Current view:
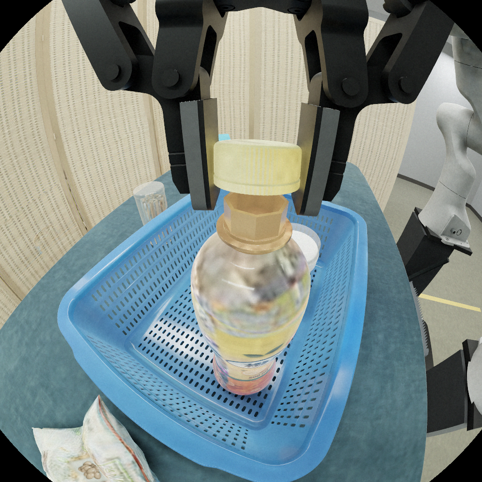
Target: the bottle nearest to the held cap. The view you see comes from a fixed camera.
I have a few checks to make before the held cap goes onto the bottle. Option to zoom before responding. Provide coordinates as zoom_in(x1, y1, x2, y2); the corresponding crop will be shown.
zoom_in(180, 110, 320, 250)
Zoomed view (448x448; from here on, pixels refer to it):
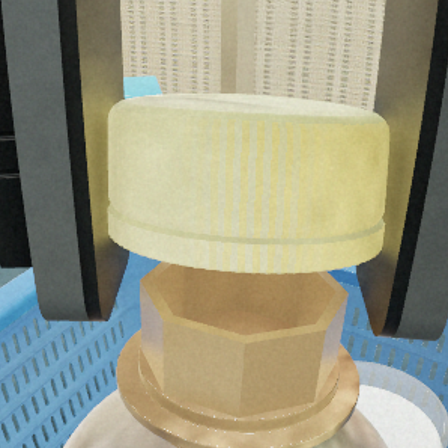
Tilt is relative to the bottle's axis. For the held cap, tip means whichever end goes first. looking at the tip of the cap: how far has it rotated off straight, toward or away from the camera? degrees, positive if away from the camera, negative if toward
-9°
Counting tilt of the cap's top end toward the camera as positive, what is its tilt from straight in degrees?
-9°
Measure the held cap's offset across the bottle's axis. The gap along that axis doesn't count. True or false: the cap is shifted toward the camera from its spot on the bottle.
True
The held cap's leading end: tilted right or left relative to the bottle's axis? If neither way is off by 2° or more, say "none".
none
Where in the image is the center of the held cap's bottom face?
(245, 230)
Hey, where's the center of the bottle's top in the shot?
(244, 285)
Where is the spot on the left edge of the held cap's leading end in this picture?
(110, 224)
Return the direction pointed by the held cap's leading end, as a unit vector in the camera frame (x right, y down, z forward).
[-0.02, 0.85, 0.52]
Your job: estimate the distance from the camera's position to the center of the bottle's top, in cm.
8.1 cm
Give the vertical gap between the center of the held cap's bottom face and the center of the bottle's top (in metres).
0.008 m
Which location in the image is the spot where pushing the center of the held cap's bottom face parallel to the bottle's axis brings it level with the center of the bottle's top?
(241, 293)
